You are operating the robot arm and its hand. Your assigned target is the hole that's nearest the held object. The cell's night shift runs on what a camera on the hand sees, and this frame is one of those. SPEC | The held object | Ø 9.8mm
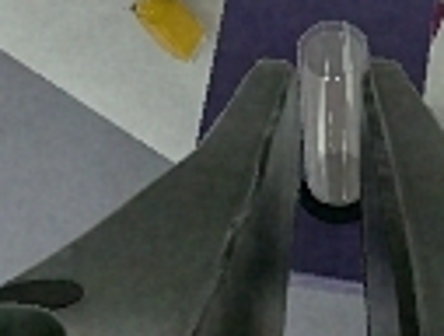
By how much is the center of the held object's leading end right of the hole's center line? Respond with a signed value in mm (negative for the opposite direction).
0.0

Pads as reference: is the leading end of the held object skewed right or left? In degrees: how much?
right, 1°

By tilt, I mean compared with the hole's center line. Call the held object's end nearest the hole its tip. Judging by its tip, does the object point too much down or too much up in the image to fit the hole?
down

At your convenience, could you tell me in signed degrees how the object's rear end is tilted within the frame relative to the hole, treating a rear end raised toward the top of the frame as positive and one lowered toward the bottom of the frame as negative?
+16°
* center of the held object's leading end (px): [338, 175]
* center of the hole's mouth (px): [338, 177]
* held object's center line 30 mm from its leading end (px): [333, 69]
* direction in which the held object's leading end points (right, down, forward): [0.07, 0.62, 0.78]
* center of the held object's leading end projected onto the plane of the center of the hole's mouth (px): [338, 178]
